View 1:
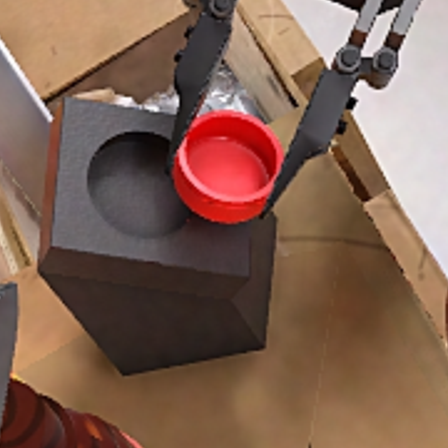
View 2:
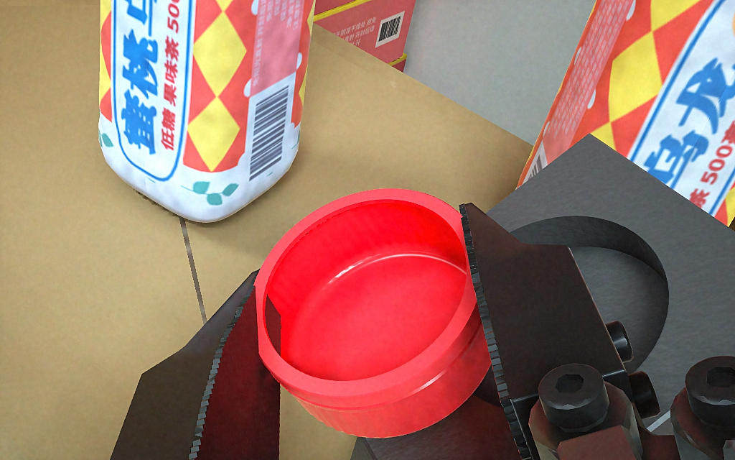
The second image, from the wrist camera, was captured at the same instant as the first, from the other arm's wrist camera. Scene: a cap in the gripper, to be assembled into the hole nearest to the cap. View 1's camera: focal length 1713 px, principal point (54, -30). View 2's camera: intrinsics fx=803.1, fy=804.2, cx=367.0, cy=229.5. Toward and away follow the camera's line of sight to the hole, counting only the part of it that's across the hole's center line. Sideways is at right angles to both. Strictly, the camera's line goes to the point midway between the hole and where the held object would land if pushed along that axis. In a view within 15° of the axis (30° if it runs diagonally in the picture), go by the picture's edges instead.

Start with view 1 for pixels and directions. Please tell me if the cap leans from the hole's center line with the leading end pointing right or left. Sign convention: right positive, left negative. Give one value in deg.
5.3

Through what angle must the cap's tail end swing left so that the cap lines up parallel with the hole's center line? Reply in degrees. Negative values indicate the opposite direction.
-5.3

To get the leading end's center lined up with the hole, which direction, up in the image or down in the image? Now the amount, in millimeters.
up, 3.4 mm

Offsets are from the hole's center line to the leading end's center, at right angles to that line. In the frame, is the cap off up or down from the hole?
down

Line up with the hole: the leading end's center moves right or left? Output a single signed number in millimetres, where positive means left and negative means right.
26.4

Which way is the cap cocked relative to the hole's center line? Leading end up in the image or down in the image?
down

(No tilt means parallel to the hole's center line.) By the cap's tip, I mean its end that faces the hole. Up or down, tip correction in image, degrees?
Up 8.3°

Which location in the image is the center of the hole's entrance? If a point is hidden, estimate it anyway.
(143, 184)

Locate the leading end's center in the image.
(223, 179)

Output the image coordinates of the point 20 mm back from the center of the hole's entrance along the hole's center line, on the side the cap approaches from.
(155, 164)

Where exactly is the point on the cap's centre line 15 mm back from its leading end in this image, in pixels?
(230, 159)

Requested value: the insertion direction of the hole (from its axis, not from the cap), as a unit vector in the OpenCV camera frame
[-0.19, 0.47, 0.86]

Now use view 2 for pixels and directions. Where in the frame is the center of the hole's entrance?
(548, 306)

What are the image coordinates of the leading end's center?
(393, 338)

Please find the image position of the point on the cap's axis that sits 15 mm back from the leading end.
(366, 292)

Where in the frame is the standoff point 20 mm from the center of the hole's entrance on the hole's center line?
(512, 244)

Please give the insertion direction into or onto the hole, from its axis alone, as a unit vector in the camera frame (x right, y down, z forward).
[0.46, 0.61, 0.65]

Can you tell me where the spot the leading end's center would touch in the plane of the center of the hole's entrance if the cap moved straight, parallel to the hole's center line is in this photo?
(435, 388)

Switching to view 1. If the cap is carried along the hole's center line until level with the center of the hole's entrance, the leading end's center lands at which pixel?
(210, 196)
